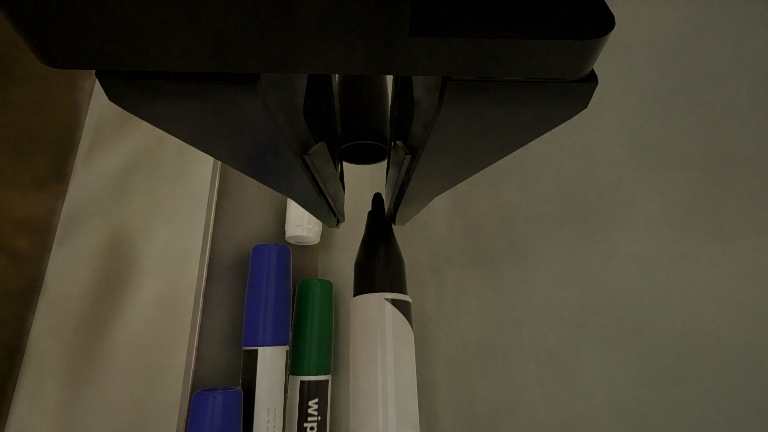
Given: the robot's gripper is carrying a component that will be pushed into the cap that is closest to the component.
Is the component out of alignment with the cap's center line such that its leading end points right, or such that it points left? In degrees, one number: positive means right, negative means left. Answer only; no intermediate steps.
0

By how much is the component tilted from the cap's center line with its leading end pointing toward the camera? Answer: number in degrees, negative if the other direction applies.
-7

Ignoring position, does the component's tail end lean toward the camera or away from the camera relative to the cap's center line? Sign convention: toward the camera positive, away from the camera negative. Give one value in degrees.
+7

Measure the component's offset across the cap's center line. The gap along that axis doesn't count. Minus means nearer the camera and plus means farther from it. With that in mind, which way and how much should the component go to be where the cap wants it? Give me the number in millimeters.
-3.1 mm
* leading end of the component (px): (377, 191)
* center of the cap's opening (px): (363, 153)
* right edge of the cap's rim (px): (387, 153)
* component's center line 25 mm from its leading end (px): (379, 267)
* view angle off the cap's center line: 63 degrees
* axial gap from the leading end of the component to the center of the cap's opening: 11.9 mm
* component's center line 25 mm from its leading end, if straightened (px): (379, 269)
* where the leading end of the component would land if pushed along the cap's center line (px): (377, 157)
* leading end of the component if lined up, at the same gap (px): (364, 188)
